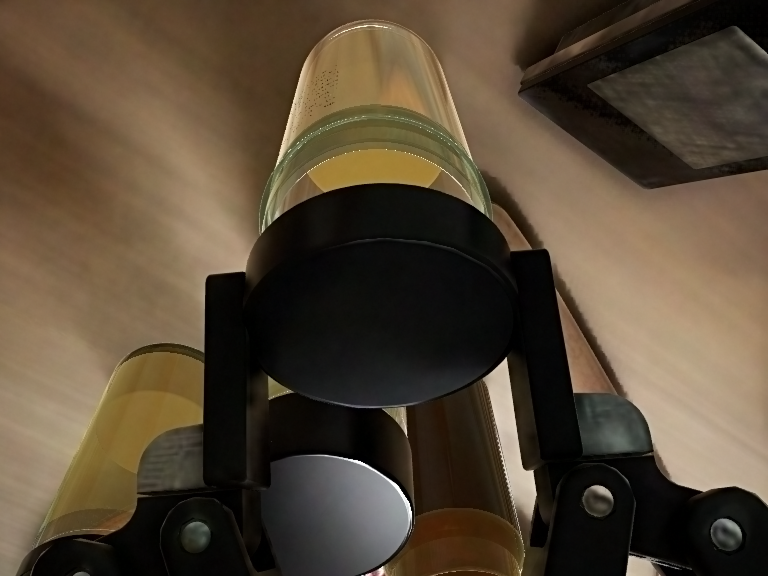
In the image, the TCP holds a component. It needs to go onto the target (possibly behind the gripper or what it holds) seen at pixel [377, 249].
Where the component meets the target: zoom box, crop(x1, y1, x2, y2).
crop(190, 120, 580, 510)
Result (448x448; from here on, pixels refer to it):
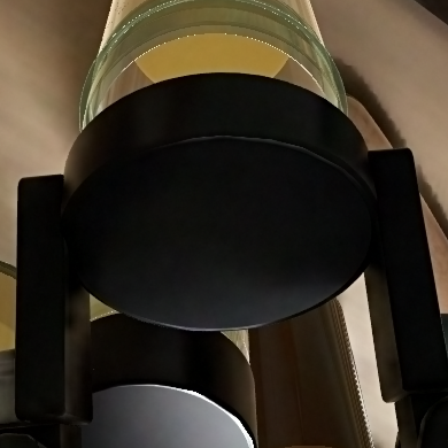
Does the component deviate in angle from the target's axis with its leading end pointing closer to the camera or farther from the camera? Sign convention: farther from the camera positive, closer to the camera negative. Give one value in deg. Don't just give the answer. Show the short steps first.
If it were straight, the component would be seen about 32° from end-on
It's seen about 48° from end-on
Its rear end leans 48 - 32 = 16° farther from the camera, so its leading end points closer to the camera
Final answer: -16
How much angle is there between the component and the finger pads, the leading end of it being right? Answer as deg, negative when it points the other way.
1
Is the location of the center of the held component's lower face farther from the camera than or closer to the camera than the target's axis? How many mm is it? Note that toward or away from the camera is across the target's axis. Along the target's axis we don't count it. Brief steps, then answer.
Leading end at (218, 189), target at (214, 149)
Gap along the axis ≈ 7.8 mm
Pushed straight on, it lands at (217, 165)
Its miss has a component of 16.5 px farther from the camera
Scale that way ≈ 5.0 px/mm
Offset = 16.5 / 5.0 = 3.3 mm
Final answer: Farther, 3.3 mm
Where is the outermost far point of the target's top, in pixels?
(218, 256)
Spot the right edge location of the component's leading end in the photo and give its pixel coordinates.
(371, 182)
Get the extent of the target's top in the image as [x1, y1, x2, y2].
[82, 24, 345, 254]
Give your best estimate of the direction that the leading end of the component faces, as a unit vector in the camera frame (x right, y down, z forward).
[-0.04, -0.75, 0.66]
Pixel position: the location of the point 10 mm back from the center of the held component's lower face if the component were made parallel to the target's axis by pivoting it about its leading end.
(219, 223)
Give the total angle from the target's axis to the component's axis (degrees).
16°
